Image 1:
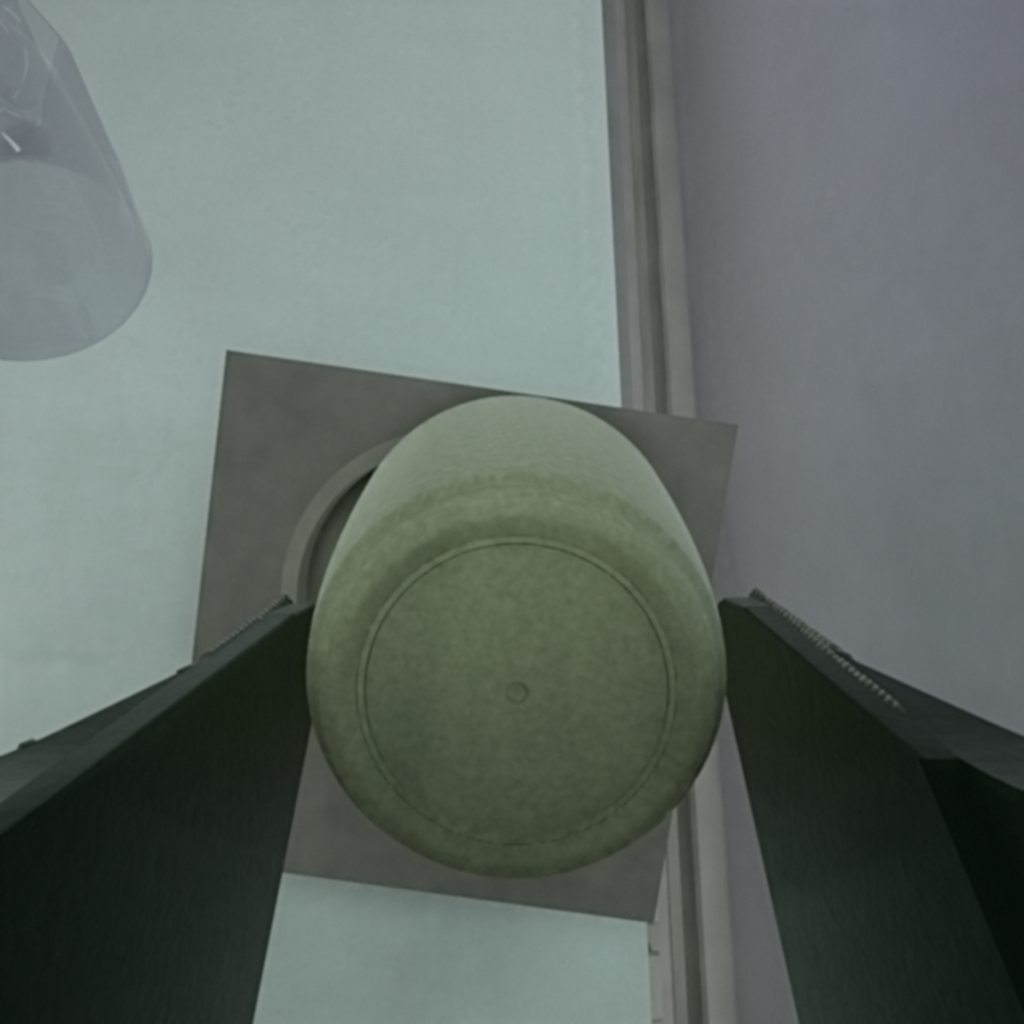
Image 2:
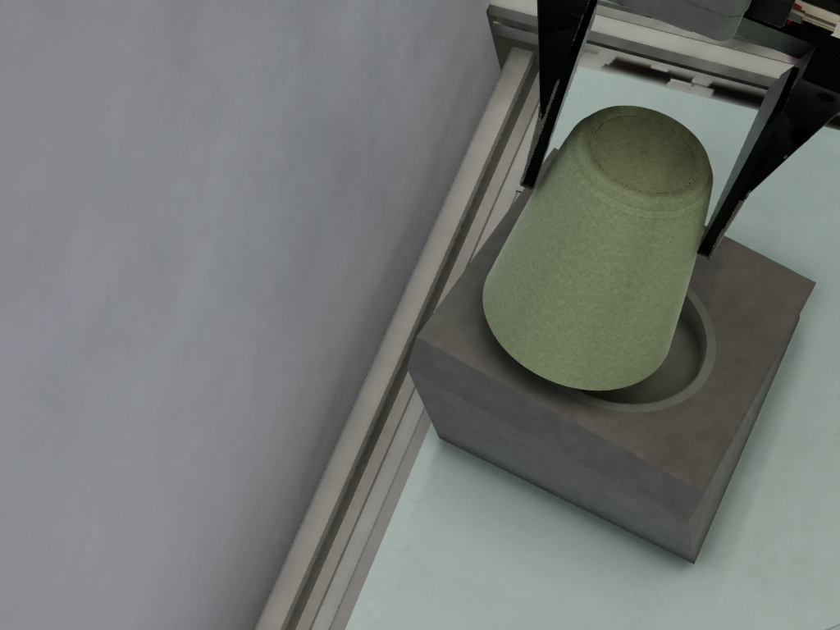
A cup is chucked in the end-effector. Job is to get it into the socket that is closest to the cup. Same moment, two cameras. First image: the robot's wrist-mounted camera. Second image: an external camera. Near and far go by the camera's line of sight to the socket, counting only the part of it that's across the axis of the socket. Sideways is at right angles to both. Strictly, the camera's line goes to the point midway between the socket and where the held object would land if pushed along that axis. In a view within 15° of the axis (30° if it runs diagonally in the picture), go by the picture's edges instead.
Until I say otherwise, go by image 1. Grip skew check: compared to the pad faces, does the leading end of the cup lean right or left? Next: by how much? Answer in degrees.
0 degrees
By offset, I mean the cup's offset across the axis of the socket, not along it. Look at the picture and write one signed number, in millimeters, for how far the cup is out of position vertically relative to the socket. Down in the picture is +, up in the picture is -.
-12 mm
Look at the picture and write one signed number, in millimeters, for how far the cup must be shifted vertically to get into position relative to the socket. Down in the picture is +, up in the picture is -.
+12 mm
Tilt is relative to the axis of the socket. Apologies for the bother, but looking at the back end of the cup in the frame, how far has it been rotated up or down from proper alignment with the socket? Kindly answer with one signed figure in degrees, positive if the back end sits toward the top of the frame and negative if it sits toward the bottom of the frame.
-2°
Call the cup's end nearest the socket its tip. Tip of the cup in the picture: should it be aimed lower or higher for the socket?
lower
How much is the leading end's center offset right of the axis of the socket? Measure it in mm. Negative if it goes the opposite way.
16
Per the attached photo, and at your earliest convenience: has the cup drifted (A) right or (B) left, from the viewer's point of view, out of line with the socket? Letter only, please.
A
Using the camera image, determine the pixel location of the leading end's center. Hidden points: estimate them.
(514, 562)
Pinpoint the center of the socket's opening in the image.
(453, 601)
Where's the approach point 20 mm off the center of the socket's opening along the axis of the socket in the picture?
(447, 618)
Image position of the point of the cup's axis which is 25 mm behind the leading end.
(515, 582)
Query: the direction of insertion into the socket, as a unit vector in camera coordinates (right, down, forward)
[0.00, -0.09, 1.00]
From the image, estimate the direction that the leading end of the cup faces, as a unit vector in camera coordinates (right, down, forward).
[0.00, -0.12, 0.99]
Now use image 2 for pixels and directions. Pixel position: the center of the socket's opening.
(613, 325)
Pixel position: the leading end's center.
(577, 314)
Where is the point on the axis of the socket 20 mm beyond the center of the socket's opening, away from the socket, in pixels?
(626, 296)
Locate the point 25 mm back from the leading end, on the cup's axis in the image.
(593, 274)
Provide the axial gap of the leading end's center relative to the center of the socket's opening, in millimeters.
12
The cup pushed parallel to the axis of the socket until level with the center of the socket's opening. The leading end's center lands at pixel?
(570, 331)
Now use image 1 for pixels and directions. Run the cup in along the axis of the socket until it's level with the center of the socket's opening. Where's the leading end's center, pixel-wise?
(514, 555)
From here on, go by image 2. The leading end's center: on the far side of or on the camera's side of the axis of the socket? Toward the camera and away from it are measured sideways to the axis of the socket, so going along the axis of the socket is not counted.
Camera's side
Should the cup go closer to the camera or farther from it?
Farther
